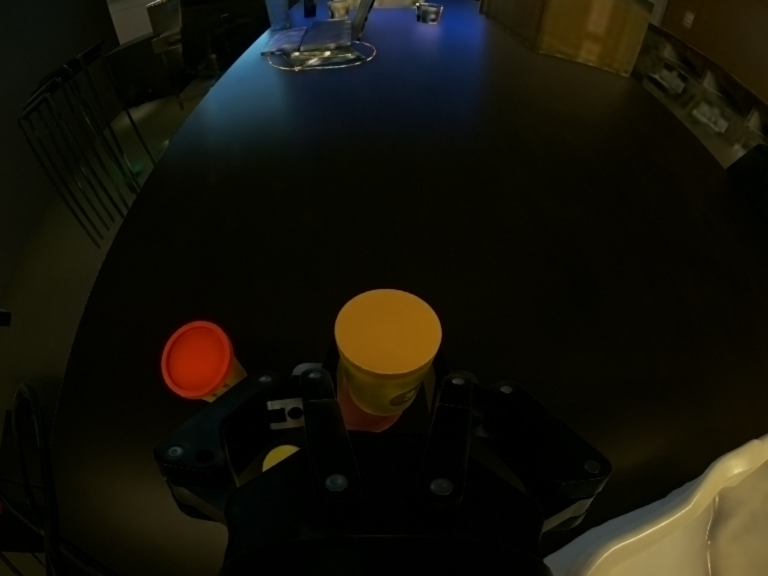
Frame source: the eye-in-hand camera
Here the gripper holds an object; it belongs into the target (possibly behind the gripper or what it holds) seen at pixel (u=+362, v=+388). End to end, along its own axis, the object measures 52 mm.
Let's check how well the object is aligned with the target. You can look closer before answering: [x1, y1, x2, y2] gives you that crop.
[270, 280, 460, 470]
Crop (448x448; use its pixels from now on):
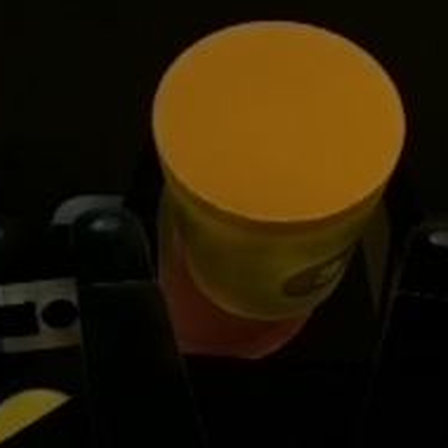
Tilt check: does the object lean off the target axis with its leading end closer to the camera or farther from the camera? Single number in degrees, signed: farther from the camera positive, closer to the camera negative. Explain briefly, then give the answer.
If it were straight, the object would be seen about 16° from end-on
It's seen about 28° from end-on
Its tail end leans 28 - 16 = 12° farther from the camera, so its leading end points closer to the camera
Final answer: -12
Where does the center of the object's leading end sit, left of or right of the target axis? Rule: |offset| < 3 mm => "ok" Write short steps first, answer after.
Leading end at [266, 247], target at [217, 255]
Gap along the axis ≈ 13.7 mm
Pushed straight in, it lands at [265, 262]
Its miss has a component of 47.4 px right
Scale that way ≈ 4.02 px/mm
Offset = 47.4 / 4.02 = 11.8 mm
Final answer: right
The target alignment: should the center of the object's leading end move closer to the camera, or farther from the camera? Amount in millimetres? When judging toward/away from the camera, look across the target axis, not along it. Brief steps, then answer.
Leading end at [266, 247], target at [217, 255]
Gap along the axis ≈ 13.7 mm
Pushed straight in, it lands at [265, 262]
Its miss has a component of 10.5 px closer to the camera
Scale that way ≈ 3.82 px/mm
Offset = 10.5 / 3.82 = 2.7 mm
Final answer: 2.7 mm farther
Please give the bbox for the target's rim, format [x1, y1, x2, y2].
[128, 171, 308, 344]
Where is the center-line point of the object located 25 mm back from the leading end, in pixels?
[271, 191]
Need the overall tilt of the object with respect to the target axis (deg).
12
